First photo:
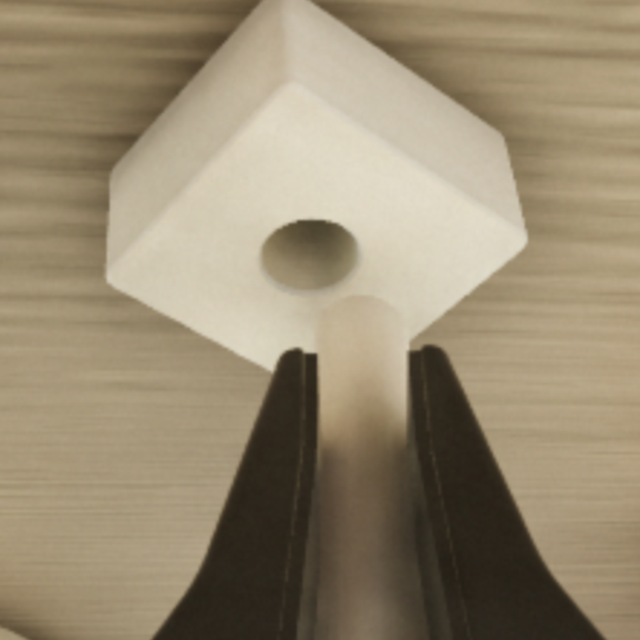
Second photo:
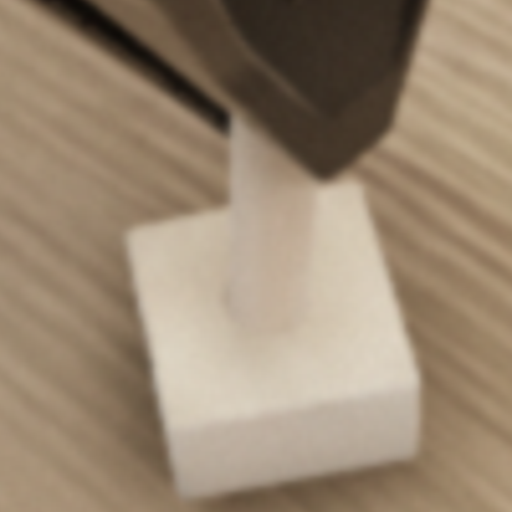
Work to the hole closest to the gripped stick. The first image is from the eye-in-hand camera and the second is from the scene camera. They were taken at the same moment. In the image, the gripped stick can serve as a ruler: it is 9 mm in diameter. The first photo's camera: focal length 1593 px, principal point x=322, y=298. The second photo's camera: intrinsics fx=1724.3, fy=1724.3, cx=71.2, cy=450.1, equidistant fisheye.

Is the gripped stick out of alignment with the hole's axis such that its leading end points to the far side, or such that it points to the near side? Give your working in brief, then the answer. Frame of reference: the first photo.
Leading end at x=360, y=334
30 mm back along its center line: x=367, y=542
If it were straight, that would be at x=389, y=597
The difference has a component of 49.3 px to the near side
At about 7.69 px/mm, that's 49.3 / 7.69 = 6.4 mm
Its back end leans asin(6.4 / 30) = 12° that way, so its leading end points to the far side
=> Far side
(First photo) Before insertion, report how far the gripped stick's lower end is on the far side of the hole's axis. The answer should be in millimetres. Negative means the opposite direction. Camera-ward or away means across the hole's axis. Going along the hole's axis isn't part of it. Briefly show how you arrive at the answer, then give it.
The first photo: leading end at x=360, y=334, hole at x=310, y=260
The second photo: leading end at x=269, y=308, hole at x=265, y=295
Let g be the gap along the axis, d the offset away from the first photo's camera, and s the offset to the right in the first photo
s ≈ 4.0 mm
In the first photo it looks 7.2 mm out along the axis: 0.67 g + 0.74 d - 0.01 s = 7.2
In the second photo it looks -1.5 mm out along the axis: 0.59 g - 0.64 d - 0.5 s = -1.5
Solving: g = 5.8 mm, d = 4.5 mm
=> 4.5
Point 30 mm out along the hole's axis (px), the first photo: x=331, y=509
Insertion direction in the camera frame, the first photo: [-0.06, -0.69, 0.72]
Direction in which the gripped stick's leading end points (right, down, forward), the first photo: [0.00, -0.52, 0.85]
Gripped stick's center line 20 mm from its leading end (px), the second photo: x=274, y=165
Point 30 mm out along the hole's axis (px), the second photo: x=247, y=121
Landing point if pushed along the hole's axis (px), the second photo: x=272, y=338
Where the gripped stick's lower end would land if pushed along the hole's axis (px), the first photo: x=355, y=292
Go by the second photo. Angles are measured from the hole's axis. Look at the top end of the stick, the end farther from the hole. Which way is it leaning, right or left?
Right
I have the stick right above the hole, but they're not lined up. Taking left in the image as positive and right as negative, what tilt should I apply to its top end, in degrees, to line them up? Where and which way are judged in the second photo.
6°
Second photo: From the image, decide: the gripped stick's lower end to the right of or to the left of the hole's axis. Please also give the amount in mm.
Right, 0.3 mm
